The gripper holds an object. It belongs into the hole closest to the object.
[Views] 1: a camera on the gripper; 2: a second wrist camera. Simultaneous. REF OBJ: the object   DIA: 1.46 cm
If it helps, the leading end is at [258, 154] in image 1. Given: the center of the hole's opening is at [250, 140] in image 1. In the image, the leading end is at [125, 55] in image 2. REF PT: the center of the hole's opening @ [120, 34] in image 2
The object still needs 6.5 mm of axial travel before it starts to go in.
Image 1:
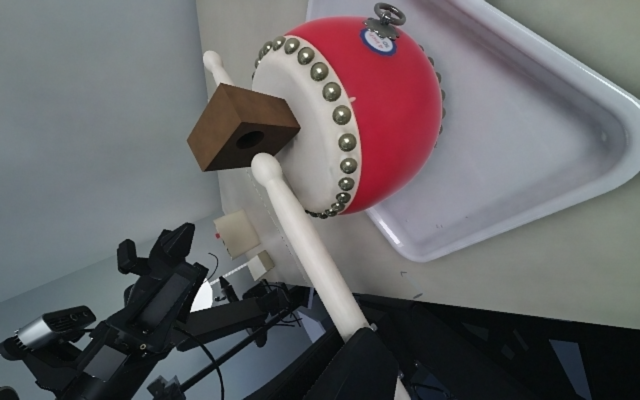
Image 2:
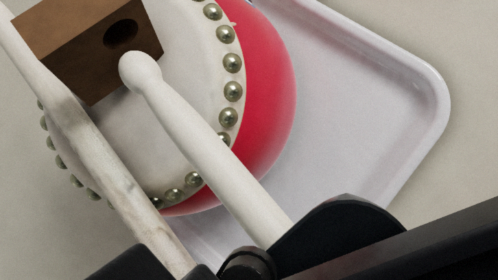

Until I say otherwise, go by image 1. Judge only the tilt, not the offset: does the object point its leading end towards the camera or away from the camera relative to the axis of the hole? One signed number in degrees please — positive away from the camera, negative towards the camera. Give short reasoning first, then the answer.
If it were straight, the object would be seen about 67° from end-on
It's seen about 66° from end-on
Its rear end leans 67 - 66 = 1° towards the camera, so its leading end points away from the camera
Answer: 1
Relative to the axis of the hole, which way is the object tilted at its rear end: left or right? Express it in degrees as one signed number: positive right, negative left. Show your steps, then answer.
Leading end at [258, 154]
50 mm back along its center line: [304, 238]
If it were straight, that would be at [303, 238]
The difference has a component of 0.9 px right
At about 2.0 px/mm, that's 0.9 / 2.0 = 0.4 mm
Its rear end leans asin(0.4 / 50) = 0° that way
Answer: 0
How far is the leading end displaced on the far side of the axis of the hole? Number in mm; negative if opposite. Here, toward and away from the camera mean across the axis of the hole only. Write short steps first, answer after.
Image 1: leading end at [258, 154], hole at [250, 140]
Image 2: leading end at [125, 55], hole at [120, 34]
Let g be the gap along the axis, d the offset away from image 1's camera, and s the offset to the right in image 1
s ≈ 0.0 mm
In image 1 it looks 8.0 mm out along the axis: 0.89 g + 0.45 d = 8.0
In image 2 it looks -3.7 mm across the axis (right is positive): -0.74 d + 0.67 s = -3.7
Solving: g = 6.5 mm, d = 5.0 mm
Answer: 5.0
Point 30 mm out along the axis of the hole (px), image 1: [278, 191]
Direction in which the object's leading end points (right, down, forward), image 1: [-0.49, -0.86, 0.11]
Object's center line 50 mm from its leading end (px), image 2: [205, 150]
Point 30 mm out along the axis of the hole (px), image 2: [165, 90]
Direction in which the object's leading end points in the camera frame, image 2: [-0.64, -0.73, 0.24]
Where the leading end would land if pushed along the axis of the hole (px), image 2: [116, 44]
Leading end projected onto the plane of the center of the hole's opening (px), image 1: [252, 144]
